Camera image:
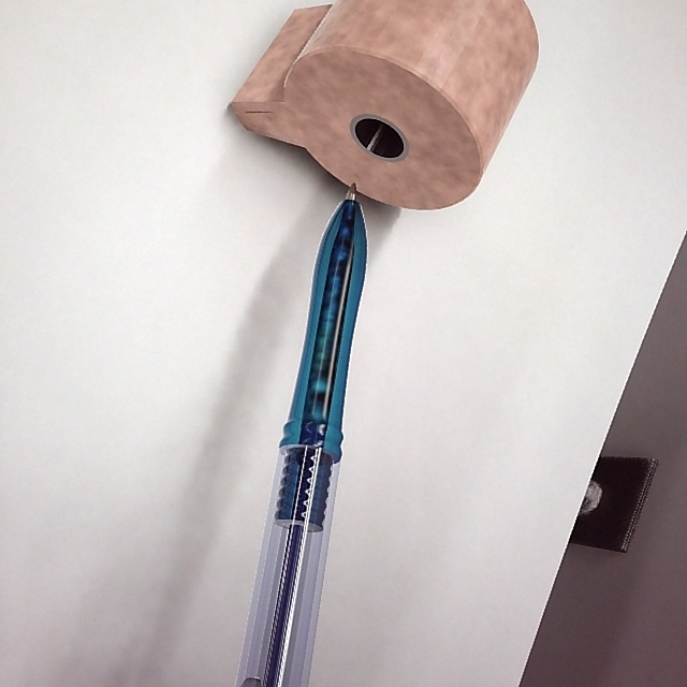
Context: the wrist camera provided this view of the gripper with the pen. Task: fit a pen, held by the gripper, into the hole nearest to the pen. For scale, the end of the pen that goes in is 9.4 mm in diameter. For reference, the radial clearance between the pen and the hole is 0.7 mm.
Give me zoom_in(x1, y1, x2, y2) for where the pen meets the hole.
zoom_in(190, 80, 440, 330)
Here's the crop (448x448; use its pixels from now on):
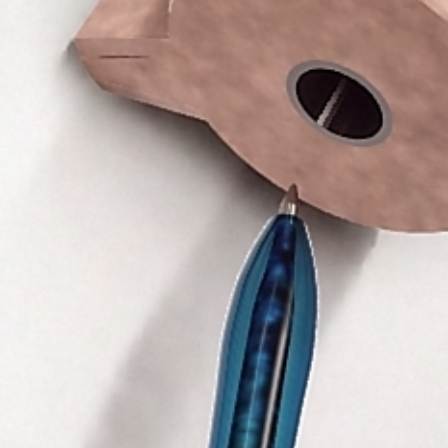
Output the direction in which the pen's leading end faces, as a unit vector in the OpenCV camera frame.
[0.14, -0.89, 0.44]
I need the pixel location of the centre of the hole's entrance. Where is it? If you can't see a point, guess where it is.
(339, 104)
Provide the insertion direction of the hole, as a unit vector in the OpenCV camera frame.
[0.44, -0.83, 0.35]
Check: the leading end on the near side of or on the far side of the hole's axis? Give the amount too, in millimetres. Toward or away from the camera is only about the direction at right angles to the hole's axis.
0 mm
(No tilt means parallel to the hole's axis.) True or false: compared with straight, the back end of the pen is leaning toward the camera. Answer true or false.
true
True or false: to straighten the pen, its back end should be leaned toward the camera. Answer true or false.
false
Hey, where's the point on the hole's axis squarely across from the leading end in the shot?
(294, 182)
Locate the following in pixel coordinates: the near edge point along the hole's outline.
(353, 79)
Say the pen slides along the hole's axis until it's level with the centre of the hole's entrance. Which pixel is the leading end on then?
(338, 106)
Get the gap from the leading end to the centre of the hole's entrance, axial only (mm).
12
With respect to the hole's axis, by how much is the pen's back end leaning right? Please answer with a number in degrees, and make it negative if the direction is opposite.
16
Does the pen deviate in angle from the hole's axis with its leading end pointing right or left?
left
